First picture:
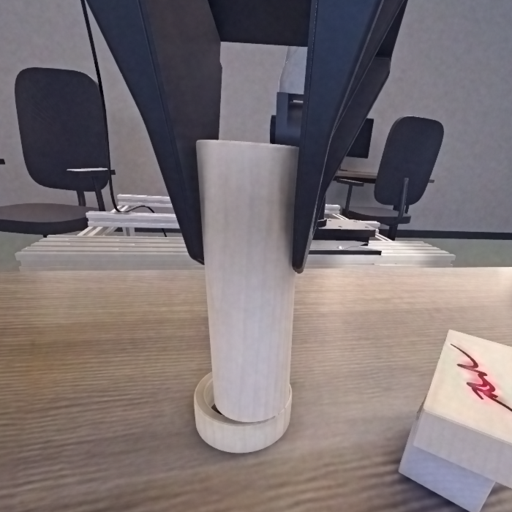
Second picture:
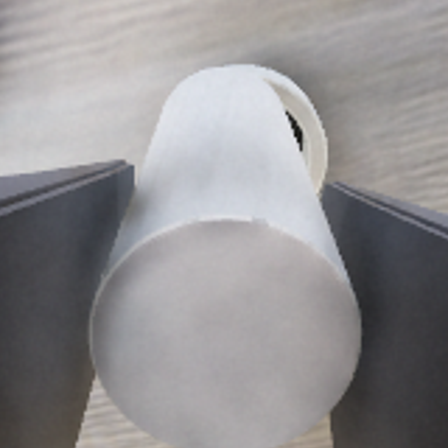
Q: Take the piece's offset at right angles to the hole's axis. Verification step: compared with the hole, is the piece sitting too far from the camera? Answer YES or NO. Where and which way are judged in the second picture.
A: NO
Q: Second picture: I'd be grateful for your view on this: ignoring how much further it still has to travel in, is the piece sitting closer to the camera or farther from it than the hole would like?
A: closer
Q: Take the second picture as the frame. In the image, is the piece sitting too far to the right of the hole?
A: No
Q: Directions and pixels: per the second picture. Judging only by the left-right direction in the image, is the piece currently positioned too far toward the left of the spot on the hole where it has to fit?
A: Yes
